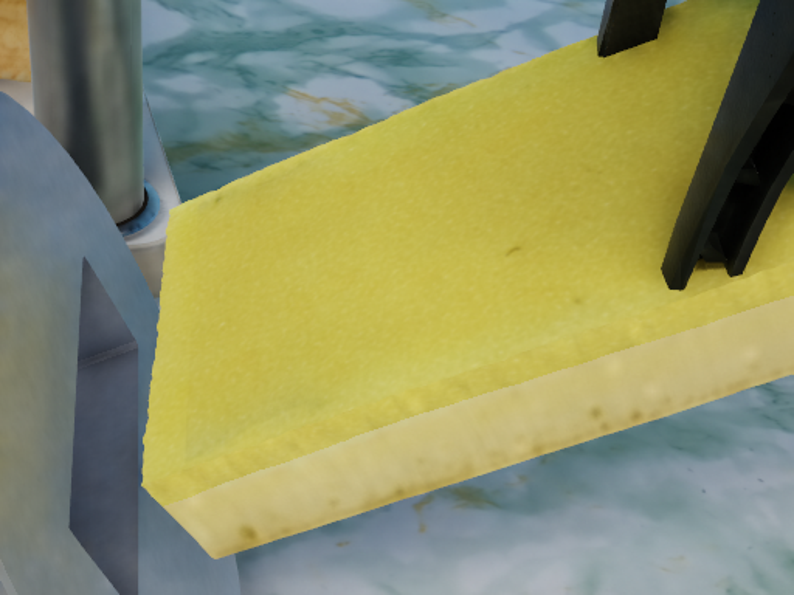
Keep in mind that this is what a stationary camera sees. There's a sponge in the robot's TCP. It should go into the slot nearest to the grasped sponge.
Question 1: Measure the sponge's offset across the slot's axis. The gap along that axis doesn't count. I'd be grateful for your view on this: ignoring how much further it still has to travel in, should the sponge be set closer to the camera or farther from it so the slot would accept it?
farther

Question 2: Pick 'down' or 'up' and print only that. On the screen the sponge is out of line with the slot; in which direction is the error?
up

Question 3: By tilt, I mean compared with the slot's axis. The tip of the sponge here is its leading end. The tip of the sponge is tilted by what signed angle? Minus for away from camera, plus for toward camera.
-8.0°

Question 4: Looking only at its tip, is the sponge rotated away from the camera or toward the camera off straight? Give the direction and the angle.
Away from the camera, 8.0°

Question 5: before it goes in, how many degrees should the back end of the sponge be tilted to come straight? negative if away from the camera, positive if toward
-8.0°
